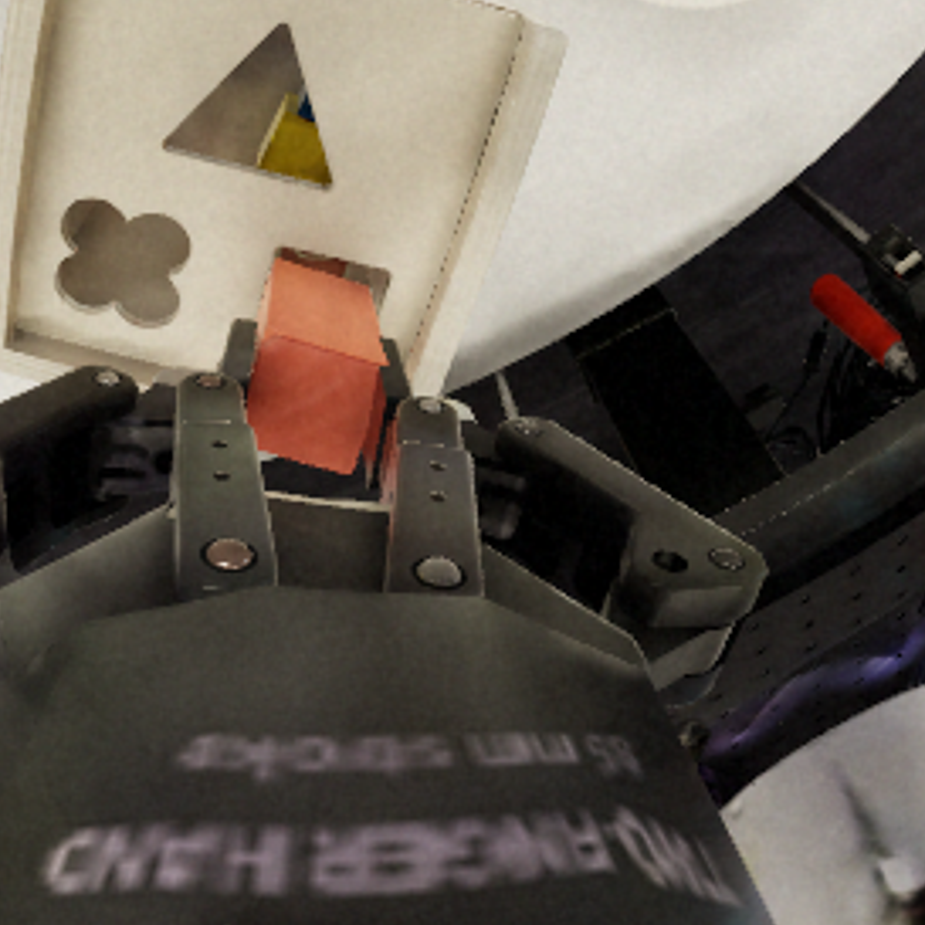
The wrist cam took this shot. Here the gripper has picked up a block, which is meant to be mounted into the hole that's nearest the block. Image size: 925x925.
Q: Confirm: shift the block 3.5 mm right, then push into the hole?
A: Not yet. Swing the block's tail end 11.4° away from the camera, pivoting on its leading end. Twist it 3.1° counterclockwise, as seen from its tail end. Then make that move, and slide it straight in.

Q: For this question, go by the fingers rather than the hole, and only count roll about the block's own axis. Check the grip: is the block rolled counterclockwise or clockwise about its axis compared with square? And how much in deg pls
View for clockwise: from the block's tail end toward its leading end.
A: Clockwise, 9.7°

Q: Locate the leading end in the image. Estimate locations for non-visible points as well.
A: (307, 316)

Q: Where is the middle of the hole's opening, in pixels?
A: (319, 309)

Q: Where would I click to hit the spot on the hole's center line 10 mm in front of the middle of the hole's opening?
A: (320, 327)

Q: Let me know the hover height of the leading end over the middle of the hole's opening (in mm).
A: 3.9 mm

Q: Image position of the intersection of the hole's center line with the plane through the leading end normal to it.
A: (319, 316)

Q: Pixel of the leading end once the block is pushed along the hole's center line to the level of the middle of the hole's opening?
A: (307, 309)
